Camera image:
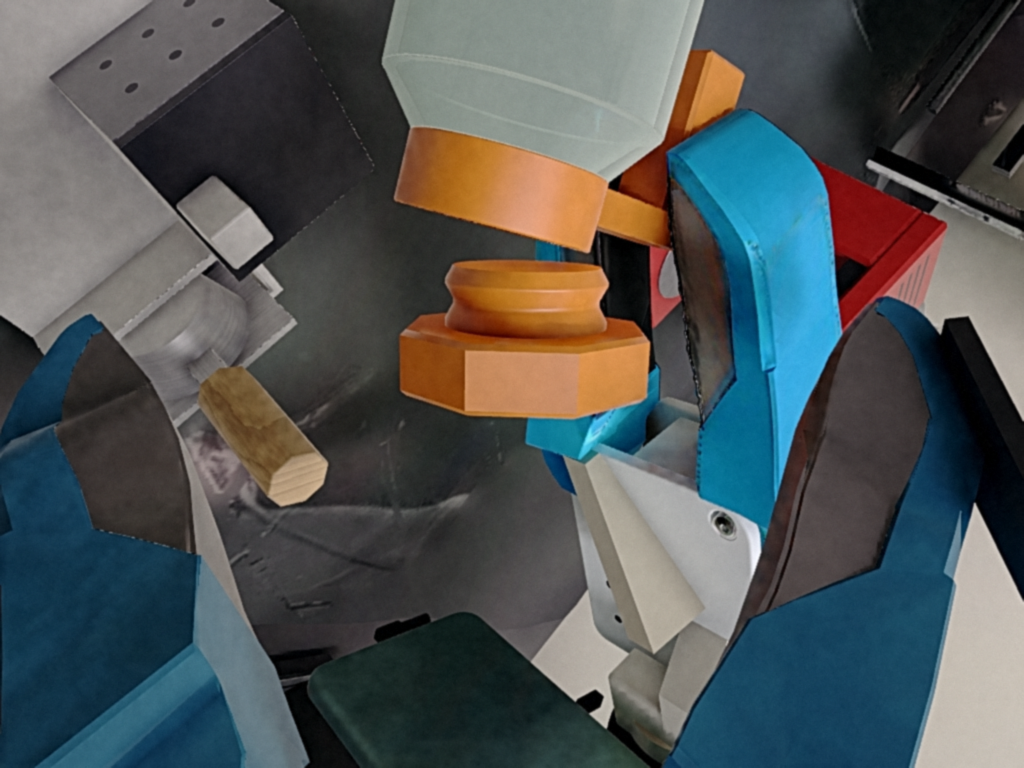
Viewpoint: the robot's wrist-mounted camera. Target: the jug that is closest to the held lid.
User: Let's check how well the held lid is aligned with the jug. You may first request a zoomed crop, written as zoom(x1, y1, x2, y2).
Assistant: zoom(310, 20, 830, 540)
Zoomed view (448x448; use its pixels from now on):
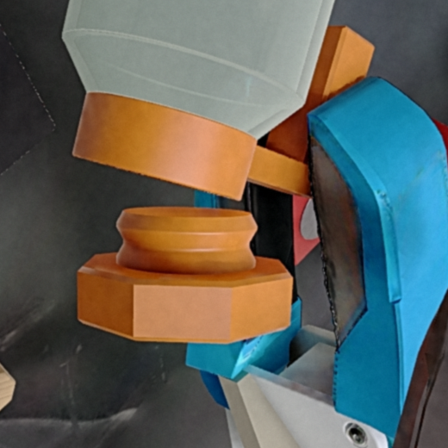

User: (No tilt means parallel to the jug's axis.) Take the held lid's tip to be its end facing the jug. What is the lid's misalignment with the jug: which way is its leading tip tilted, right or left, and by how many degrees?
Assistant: Left, 14 degrees

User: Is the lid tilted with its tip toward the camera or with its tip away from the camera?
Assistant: It's tilted 2° with its tip toward the camera.

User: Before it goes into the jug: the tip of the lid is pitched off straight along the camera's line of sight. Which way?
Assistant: Toward the lens
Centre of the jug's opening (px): [156, 178]
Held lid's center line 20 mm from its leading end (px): [184, 303]
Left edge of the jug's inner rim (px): [90, 160]
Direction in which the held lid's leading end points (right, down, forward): [0.02, -0.97, -0.23]
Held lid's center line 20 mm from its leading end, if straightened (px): [163, 301]
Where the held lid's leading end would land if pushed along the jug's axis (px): [193, 187]
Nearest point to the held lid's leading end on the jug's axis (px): [151, 200]
